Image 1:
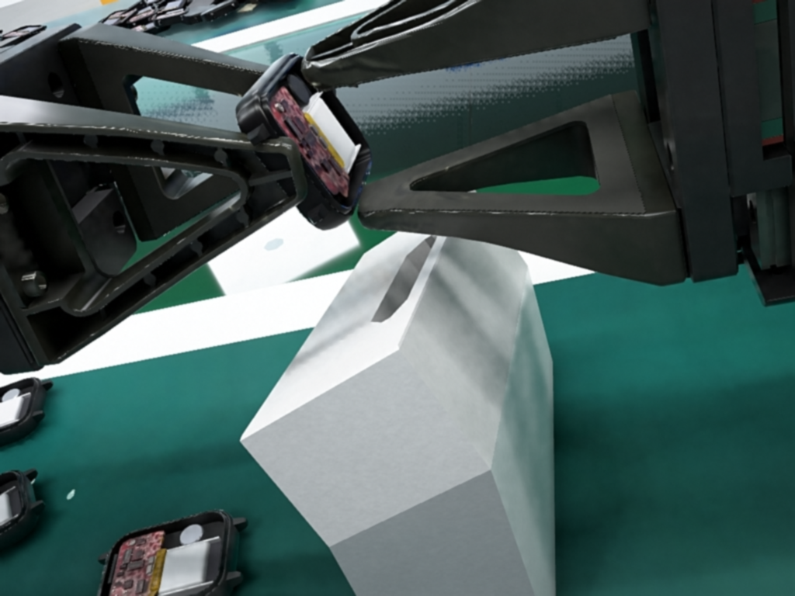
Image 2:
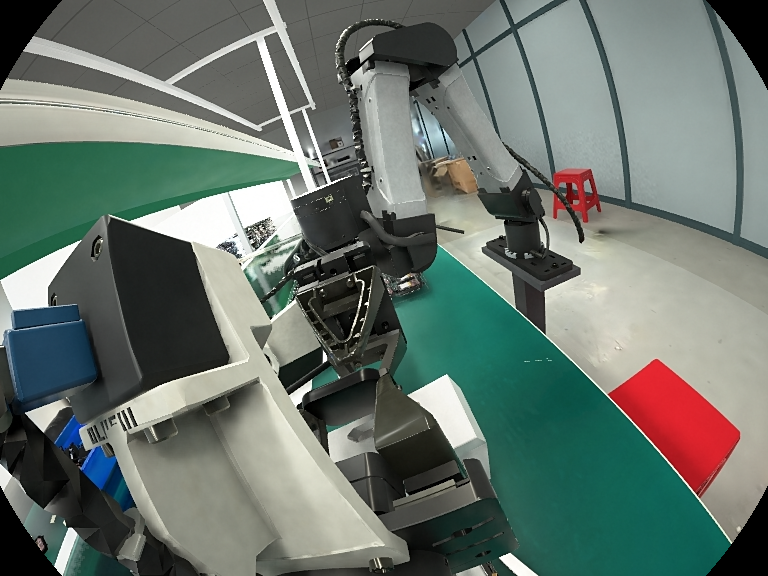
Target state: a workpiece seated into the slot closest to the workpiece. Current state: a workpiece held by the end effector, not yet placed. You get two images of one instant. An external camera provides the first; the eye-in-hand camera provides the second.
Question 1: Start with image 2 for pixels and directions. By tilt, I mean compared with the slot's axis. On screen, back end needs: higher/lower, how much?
Lower, 8.1°

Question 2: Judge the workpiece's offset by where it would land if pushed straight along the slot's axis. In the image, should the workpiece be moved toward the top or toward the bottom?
Bottom

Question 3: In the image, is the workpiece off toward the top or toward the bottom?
Top

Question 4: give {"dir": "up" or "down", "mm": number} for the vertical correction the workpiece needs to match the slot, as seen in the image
{"dir": "down", "mm": 3}

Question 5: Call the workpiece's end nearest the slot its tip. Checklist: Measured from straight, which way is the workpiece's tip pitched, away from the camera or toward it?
The tip is pitched 3.5° away from the camera.

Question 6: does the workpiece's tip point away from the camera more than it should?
yes
